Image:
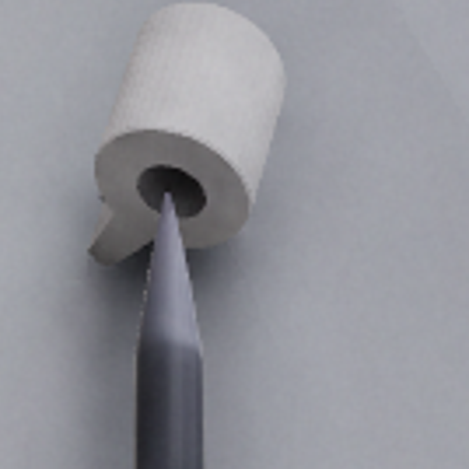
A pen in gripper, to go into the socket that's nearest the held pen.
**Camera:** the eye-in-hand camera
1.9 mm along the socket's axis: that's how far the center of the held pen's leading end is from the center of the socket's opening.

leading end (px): (167, 193)
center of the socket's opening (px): (171, 192)
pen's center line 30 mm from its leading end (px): (169, 392)
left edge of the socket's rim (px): (136, 179)
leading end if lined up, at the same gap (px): (168, 204)
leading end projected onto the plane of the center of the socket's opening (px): (170, 182)
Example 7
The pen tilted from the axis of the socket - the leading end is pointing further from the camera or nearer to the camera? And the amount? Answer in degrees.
further, 3°
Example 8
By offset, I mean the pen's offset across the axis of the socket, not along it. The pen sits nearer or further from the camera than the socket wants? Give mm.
Nearer, 2 mm.
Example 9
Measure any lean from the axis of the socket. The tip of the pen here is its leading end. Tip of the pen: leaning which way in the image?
Left
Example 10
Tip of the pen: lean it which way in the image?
Right
